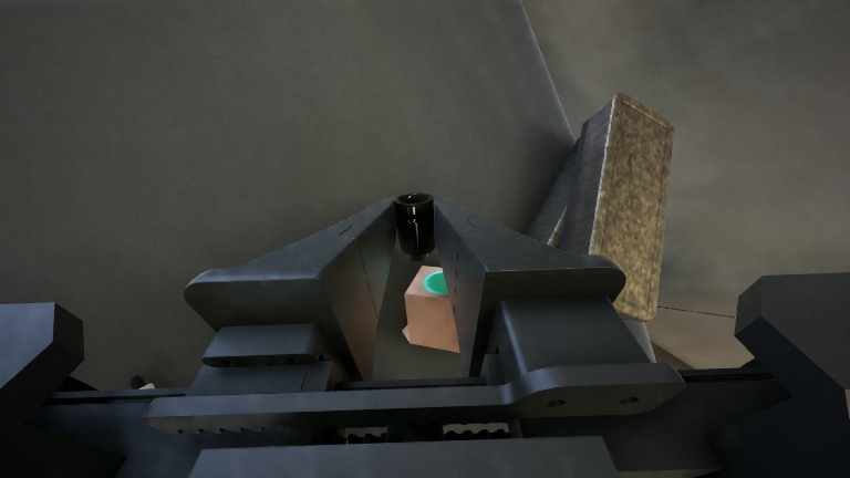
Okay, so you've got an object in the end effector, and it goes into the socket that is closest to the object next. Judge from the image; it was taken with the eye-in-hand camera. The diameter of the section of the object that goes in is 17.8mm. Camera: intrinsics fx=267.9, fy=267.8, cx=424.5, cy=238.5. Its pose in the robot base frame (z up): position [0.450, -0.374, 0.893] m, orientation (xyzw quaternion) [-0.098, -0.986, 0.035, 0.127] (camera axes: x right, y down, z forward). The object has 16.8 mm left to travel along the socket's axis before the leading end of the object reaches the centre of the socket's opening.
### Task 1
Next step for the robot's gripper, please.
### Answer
Shift the object 12 mm right and 3 mm farther from the camera. Then push it straight in.

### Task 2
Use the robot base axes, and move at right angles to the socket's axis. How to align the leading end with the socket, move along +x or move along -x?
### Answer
-x

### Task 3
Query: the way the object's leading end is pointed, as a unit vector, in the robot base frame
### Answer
[0.00, 0.88, -0.48]
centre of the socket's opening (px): x=444, y=281
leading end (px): x=418, y=257
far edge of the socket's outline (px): x=443, y=272
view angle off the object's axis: 61°
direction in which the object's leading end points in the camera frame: [0.06, 0.90, 0.42]
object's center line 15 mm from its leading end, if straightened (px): x=416, y=228
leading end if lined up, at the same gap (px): x=443, y=252
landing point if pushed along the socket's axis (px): x=421, y=286
